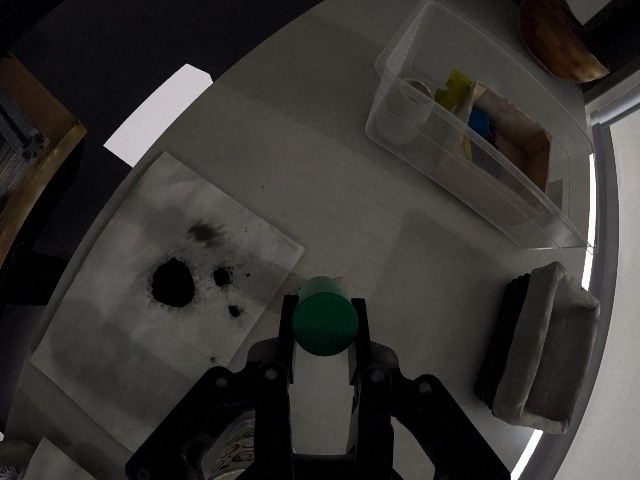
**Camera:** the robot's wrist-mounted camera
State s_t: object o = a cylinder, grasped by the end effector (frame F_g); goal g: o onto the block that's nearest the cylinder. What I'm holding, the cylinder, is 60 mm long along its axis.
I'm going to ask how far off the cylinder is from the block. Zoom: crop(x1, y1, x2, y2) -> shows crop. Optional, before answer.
crop(270, 230, 400, 360)
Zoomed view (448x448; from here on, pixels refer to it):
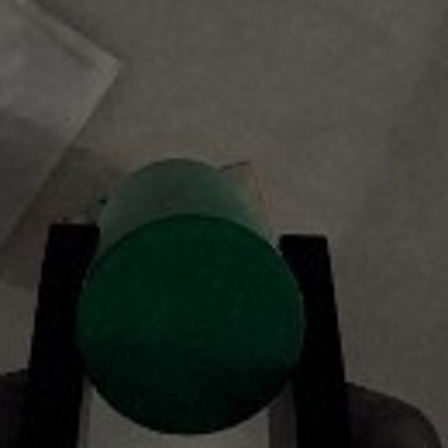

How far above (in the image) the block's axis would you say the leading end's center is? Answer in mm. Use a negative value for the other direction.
3.4

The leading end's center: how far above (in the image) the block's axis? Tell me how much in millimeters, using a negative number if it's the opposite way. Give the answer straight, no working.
3.4

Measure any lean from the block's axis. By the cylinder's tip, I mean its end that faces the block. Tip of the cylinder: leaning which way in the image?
Right

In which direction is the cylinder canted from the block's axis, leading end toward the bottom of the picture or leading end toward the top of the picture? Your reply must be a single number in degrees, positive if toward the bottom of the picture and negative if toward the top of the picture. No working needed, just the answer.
-12

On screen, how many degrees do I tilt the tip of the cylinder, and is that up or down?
12°, down

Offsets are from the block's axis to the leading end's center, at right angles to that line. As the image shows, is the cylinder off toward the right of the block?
No
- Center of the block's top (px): (197, 255)
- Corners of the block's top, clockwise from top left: (100, 198), (252, 158), (291, 308), (141, 353)
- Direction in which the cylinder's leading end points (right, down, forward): [-0.03, -0.01, 1.00]
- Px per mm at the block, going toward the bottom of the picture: 5.3

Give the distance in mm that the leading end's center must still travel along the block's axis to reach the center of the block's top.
Hard to tell from nearly end-on: probably 1 to 21 mm. A look from the side would settle it.
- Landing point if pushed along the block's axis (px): (170, 237)
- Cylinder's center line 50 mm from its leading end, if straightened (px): (255, 234)
